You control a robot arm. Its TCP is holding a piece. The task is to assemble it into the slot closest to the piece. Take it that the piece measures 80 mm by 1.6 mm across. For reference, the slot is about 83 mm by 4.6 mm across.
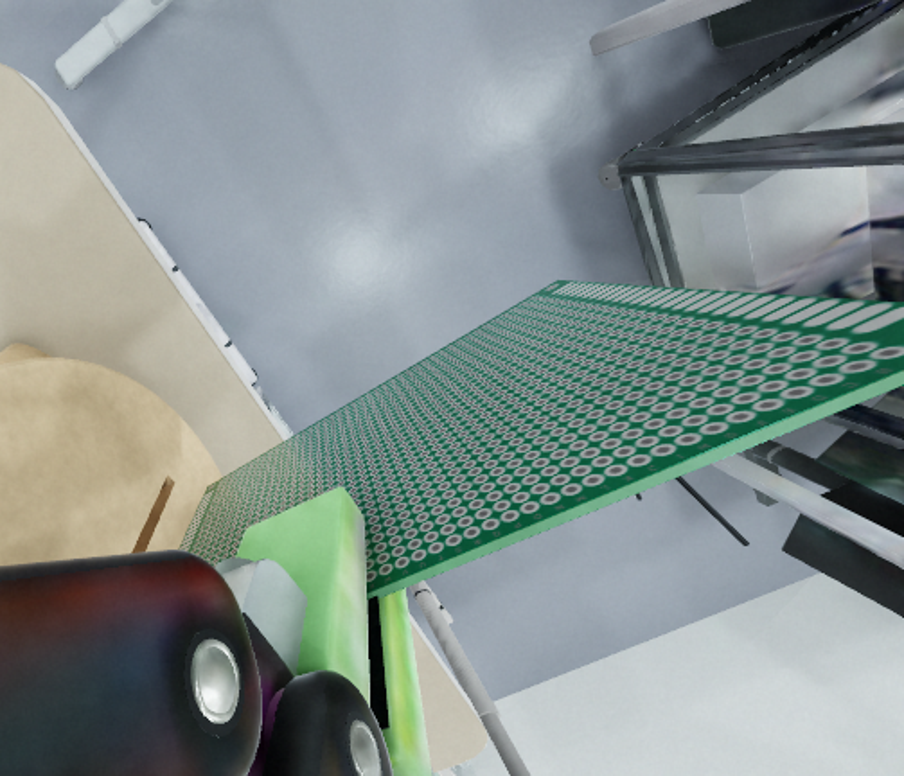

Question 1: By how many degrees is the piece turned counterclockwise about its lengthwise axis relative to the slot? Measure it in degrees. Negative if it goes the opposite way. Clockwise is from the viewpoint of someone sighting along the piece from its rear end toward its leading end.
-13
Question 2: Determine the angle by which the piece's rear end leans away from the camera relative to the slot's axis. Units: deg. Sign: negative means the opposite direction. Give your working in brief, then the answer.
If it were straight, the piece would be seen about 49° from end-on
It's seen about 55° from end-on
Its rear end leans 55 - 49 = 6° away from the camera, so its leading end points towards the camera
Final answer: 6
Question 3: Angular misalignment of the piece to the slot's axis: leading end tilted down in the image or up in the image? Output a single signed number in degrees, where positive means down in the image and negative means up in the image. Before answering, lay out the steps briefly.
Leading end at (175, 561)
50 mm back along its center line: (337, 475)
If it were straight, that would be at (349, 517)
The difference has a component of 45.1 px up in the image
At about 4.72 px/mm, that's 45.1 / 4.72 = 9.6 mm
Its rear end leans asin(9.6 / 50) = 11° that way, so its leading end points down in the image
Final answer: 11
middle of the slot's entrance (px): (126, 579)
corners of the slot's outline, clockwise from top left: (167, 474), (175, 482), (55, 759), (40, 749)
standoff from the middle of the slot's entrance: 19.7 mm
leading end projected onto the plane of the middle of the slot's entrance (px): (125, 573)
